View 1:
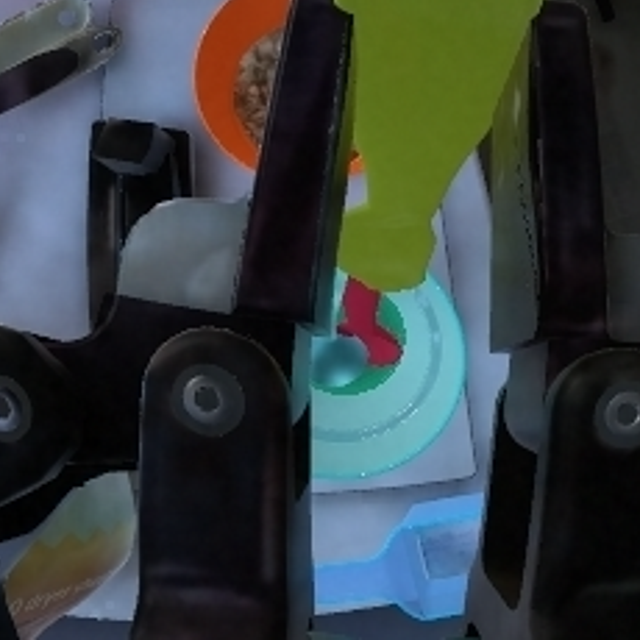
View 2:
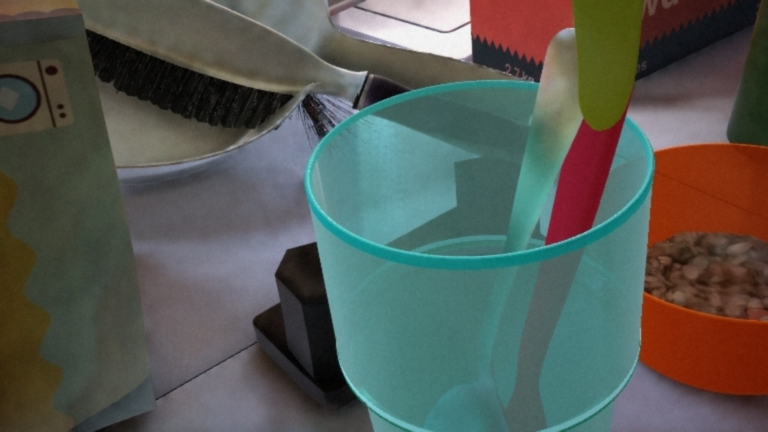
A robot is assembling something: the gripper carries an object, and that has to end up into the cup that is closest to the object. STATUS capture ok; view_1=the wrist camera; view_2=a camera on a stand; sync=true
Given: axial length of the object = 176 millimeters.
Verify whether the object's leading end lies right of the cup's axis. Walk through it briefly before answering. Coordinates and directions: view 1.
Leading end at (388,290), cup at (333,357)
Gap along the axis ≈ 6.0 mm
Pushed straight in, it lands at (387,291)
Its miss has a component of 53.0 px right
Scale that way ≈ 3.11 px/mm
Offset = 53.0 / 3.11 = 17.0 mm
=> yes
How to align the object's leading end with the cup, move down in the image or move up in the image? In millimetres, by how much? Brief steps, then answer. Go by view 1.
Leading end at (388,290), cup at (333,357)
Gap along the axis ≈ 6.0 mm
Pushed straight in, it lands at (387,291)
Its miss has a component of 68.7 px up in the image
Scale that way ≈ 2.96 px/mm
Offset = 68.7 / 2.96 = 23.2 mm
=> 23.2 mm down
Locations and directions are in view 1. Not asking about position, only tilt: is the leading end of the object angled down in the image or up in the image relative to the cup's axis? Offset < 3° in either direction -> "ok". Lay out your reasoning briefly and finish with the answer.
Leading end at (388,290)
50 mm back along its center line: (398,251)
If it were straight, that would be at (397,286)
The difference has a component of 35.4 px up in the image
At about 3.95 px/mm, that's 35.4 / 3.95 = 9.0 mm
Its rear end leans asin(9.0 / 50) = 10° that way, so its leading end points down in the image
=> down
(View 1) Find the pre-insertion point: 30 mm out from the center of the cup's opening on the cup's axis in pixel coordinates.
(329,366)
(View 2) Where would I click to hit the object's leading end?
(594,129)
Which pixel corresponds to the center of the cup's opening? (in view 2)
(475,156)
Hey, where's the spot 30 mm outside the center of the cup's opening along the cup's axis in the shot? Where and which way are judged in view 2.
(468,43)
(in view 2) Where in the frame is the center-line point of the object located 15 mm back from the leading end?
(604,70)
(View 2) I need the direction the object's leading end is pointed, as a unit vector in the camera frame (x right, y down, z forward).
[-0.05, 0.88, 0.48]
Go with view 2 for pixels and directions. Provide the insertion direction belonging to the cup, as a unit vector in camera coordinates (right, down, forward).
[0.10, 0.83, 0.55]
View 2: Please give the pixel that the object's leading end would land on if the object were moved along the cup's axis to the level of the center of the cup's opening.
(593,151)
